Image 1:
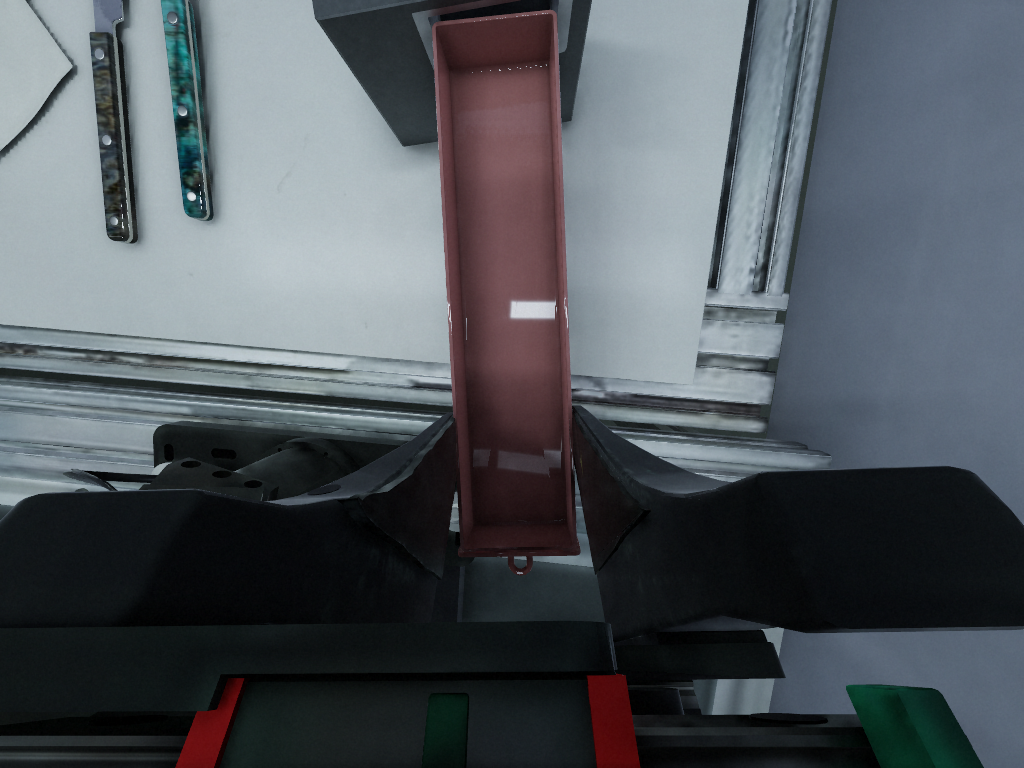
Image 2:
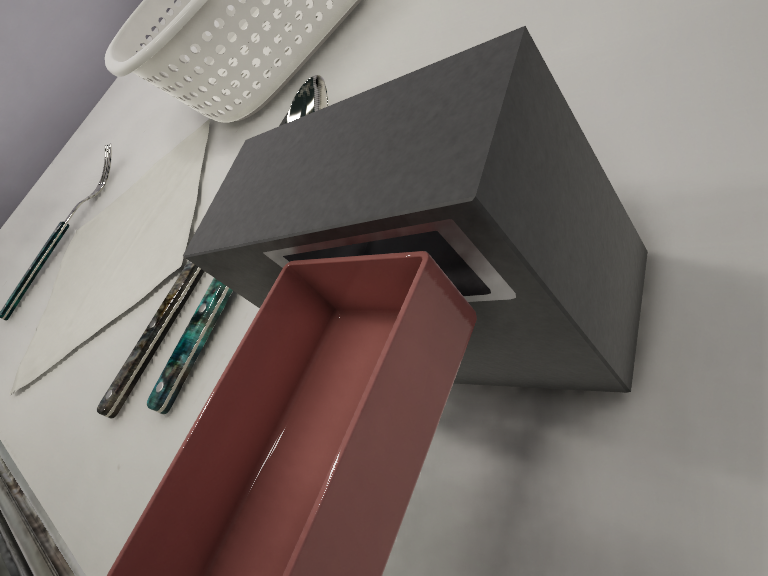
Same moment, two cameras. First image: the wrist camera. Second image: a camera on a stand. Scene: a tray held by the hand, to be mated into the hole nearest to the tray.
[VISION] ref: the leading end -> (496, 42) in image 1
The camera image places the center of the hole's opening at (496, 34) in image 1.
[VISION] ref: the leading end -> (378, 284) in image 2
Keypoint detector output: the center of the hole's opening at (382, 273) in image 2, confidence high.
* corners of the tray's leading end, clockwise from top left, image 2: (287, 260), (430, 249), (482, 311), (340, 309)
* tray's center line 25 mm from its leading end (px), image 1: (499, 107)
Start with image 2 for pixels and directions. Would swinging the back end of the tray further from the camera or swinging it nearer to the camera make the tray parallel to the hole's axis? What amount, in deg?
0.4 degrees further
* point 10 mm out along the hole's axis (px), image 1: (498, 61)
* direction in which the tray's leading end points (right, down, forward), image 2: [0.38, -0.82, 0.43]
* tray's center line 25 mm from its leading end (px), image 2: (333, 378)
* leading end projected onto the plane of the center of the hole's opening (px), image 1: (495, 34)
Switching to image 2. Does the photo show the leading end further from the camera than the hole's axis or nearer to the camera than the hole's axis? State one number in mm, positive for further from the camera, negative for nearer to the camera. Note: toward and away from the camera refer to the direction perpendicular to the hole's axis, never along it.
0.2
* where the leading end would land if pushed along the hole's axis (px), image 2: (382, 274)
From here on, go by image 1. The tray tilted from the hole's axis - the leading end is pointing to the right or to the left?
right
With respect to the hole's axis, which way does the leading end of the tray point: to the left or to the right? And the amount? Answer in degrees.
3.3 degrees right
